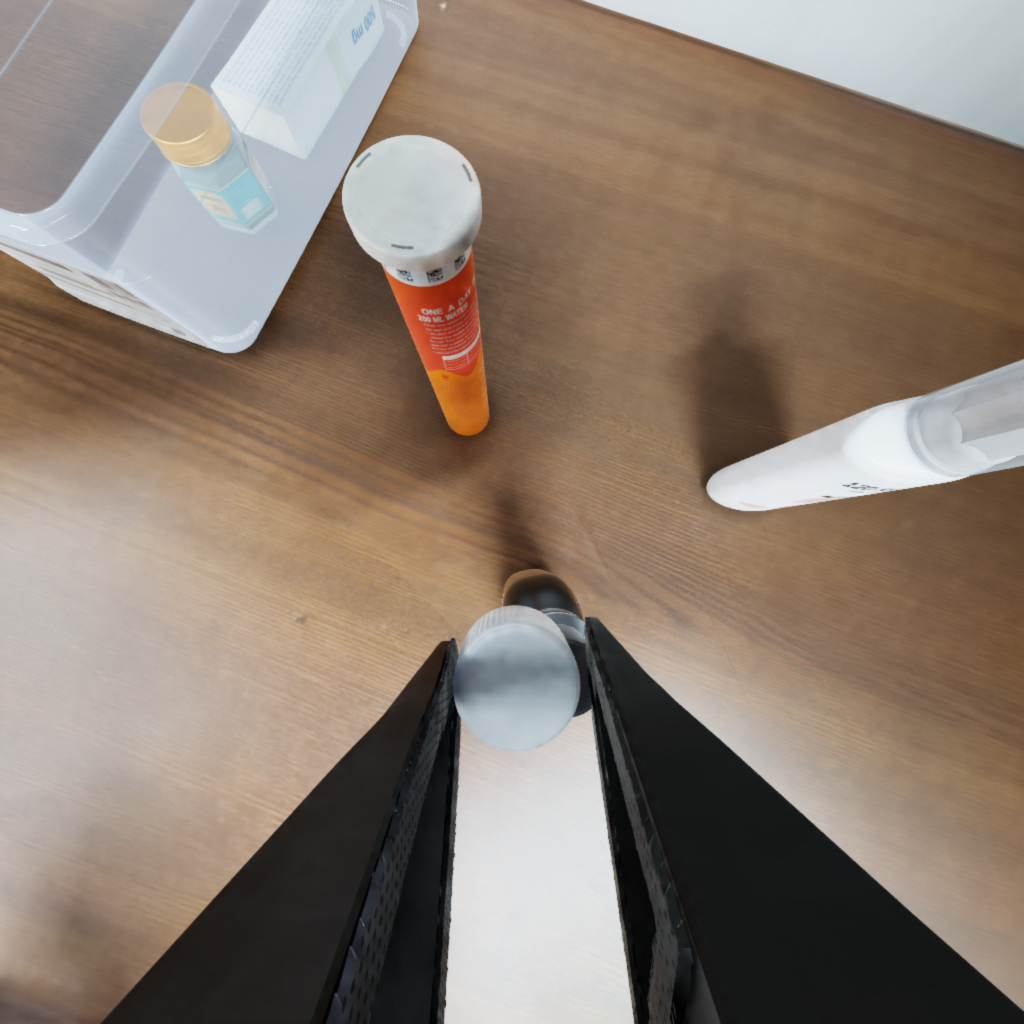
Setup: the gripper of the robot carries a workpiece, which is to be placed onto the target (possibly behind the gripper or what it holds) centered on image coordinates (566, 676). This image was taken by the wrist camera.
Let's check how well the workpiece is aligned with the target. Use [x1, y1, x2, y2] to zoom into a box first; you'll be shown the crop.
[400, 550, 690, 840]
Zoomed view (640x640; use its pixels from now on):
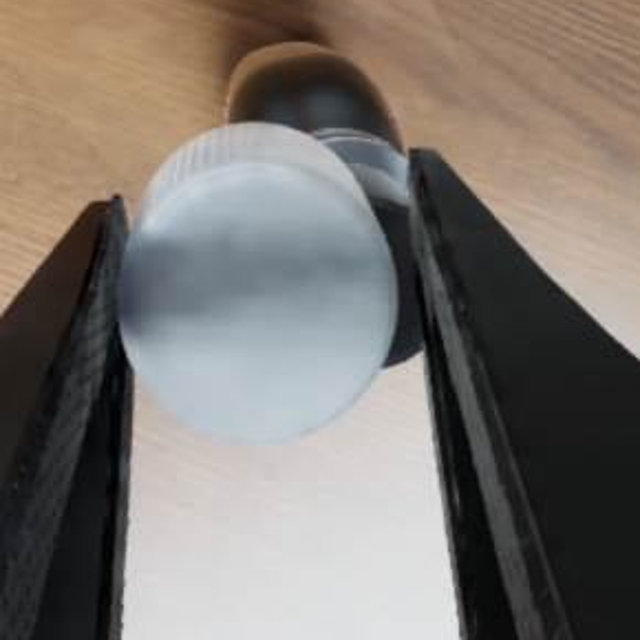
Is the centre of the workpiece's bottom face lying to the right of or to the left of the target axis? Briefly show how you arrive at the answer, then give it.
Leading end at [253, 243], target at [367, 278]
Gap along the axis ≈ 3.2 mm
Pushed straight on, it lands at [252, 235]
Its miss has a component of 95.9 px to the left
Scale that way ≈ 7.82 px/mm
Offset = 95.9 / 7.82 = 12.3 mm
=> Left
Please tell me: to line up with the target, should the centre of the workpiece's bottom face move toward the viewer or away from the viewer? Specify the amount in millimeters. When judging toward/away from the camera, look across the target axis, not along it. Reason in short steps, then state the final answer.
Leading end at [253, 243], target at [367, 278]
Gap along the axis ≈ 3.2 mm
Pushed straight on, it lands at [252, 235]
Its miss has a component of 79.7 px toward the viewer
Scale that way ≈ 8.13 px/mm
Offset = 79.7 / 8.13 = 9.8 mm
=> 9.8 mm away
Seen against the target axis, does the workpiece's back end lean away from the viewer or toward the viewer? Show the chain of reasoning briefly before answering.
Leading end at [253, 243]
10 mm back along its center line: [256, 278]
If it were straight, that would be at [256, 270]
The difference has a component of 7.1 px away from the viewer
At about 9.38 px/mm, that's 7.1 / 9.38 = 0.8 mm
Its back end leans asin(0.8 / 10) = 5° that way, so its leading end points toward the viewer
=> Away
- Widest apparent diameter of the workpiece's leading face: 246 px
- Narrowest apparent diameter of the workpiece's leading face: 240 px
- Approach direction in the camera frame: [-0.03, 0.12, 0.99]
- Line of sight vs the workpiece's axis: 21°
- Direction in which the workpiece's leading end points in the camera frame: [-0.02, 0.04, 1.00]
